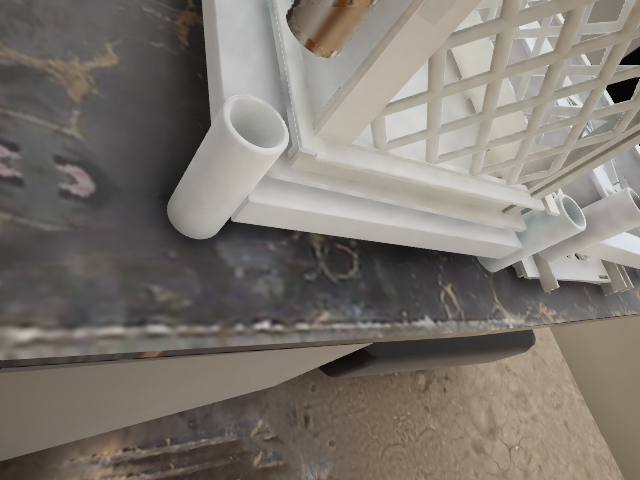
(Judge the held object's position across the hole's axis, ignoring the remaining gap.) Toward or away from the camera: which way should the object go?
Toward the camera
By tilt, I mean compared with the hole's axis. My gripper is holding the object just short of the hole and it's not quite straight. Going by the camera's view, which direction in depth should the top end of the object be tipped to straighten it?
Away from the camera
